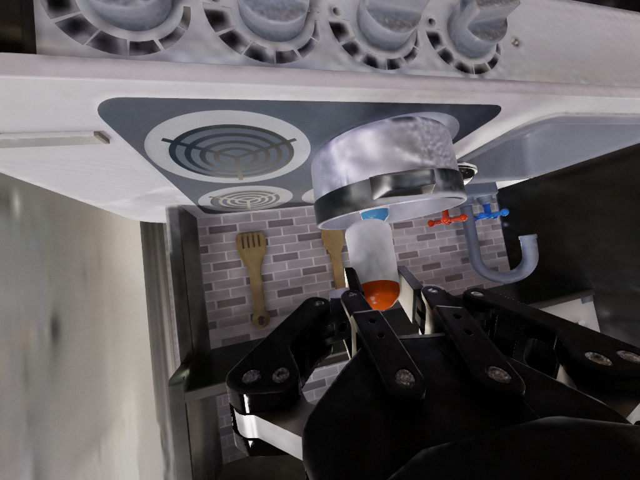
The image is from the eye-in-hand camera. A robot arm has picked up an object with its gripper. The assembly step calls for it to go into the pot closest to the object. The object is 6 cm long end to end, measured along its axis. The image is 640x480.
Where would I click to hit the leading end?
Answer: [367, 229]
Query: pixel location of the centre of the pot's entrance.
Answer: [385, 217]
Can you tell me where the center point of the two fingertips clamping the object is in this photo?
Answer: [373, 279]
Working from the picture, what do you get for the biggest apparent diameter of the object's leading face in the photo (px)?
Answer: 44
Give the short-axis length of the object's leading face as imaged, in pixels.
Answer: 23
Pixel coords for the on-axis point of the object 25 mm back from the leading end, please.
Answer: [372, 259]
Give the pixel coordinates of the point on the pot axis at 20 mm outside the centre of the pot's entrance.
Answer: [389, 239]
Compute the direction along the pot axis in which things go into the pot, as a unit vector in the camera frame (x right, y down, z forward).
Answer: [-0.15, -0.99, 0.07]
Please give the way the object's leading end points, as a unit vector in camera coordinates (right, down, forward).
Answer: [-0.04, -0.86, 0.51]
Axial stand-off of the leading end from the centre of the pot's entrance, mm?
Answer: 11.1 mm
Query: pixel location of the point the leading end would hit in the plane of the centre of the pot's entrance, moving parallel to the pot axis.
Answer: [364, 215]
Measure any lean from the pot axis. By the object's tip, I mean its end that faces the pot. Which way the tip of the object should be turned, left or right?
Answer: It should be turned to the right.
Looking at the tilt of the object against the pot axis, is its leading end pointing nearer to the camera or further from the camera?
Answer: further
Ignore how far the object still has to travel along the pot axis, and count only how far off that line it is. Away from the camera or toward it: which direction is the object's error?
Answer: Toward the camera.
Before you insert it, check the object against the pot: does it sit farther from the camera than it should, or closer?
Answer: Closer
